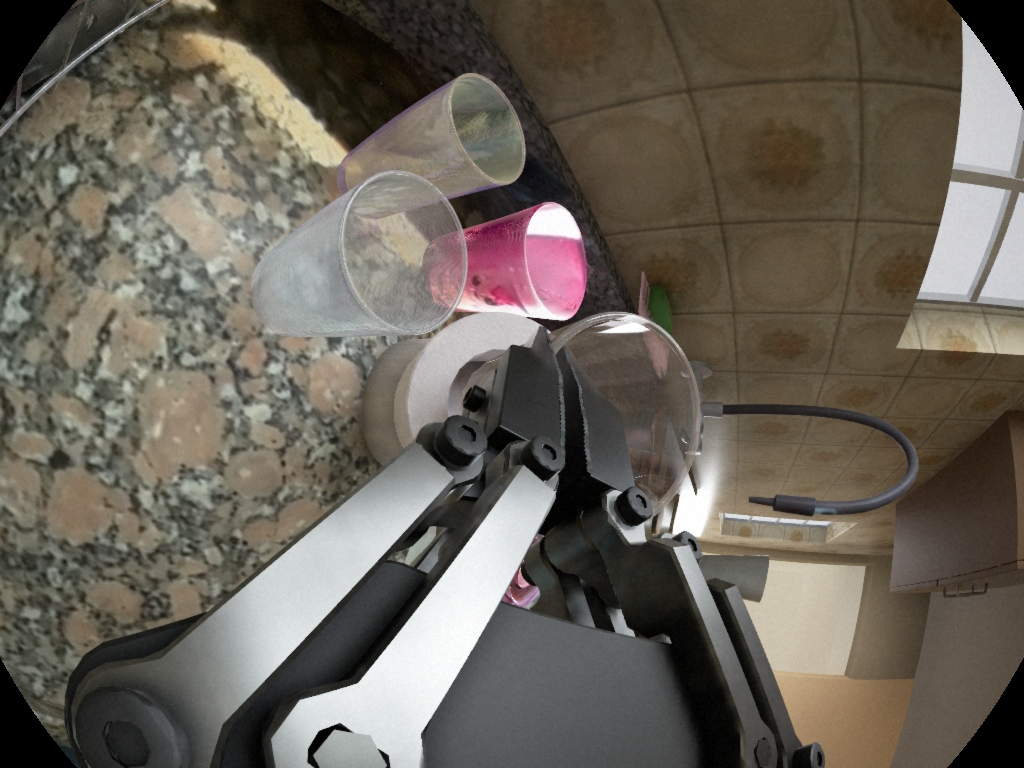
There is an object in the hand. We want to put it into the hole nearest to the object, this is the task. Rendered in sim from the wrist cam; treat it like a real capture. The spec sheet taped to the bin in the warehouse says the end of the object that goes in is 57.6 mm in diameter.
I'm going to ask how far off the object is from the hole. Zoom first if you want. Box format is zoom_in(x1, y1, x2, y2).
zoom_in(390, 170, 720, 500)
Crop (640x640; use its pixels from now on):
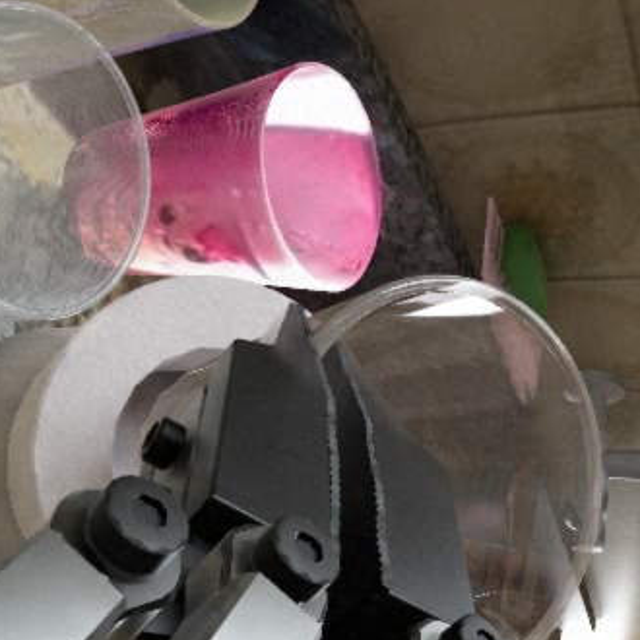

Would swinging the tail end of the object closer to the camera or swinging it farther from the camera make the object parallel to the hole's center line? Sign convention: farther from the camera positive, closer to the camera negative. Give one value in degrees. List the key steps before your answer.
Leading end at [229, 461]
50 mm back along its center line: [323, 475]
If it were straight, that would be at [325, 449]
The difference has a component of 4.1 px closer to the camera
At about 4.49 px/mm, that's 4.1 / 4.49 = 0.9 mm
Its tail end leans asin(0.9 / 50) = 1° that way, so its leading end points farther from the camera
So: 1

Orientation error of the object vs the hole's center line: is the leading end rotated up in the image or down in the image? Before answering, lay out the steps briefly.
Leading end at [229, 461]
50 mm back along its center line: [323, 475]
If it were straight, that would be at [325, 449]
The difference has a component of 25.9 px down in the image
At about 5.14 px/mm, that's 25.9 / 5.14 = 5.0 mm
Its tail end leans asin(5.0 / 50) = 6° that way, so its leading end points up in the image
So: Up

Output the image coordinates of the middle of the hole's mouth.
[222, 459]

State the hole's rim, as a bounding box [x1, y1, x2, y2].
[110, 348, 322, 571]

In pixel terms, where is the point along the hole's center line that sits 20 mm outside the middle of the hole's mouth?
[253, 455]

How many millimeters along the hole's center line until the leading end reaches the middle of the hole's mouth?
4.4 mm

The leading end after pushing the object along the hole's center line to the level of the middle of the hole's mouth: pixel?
[222, 462]

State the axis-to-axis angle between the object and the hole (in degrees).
6°
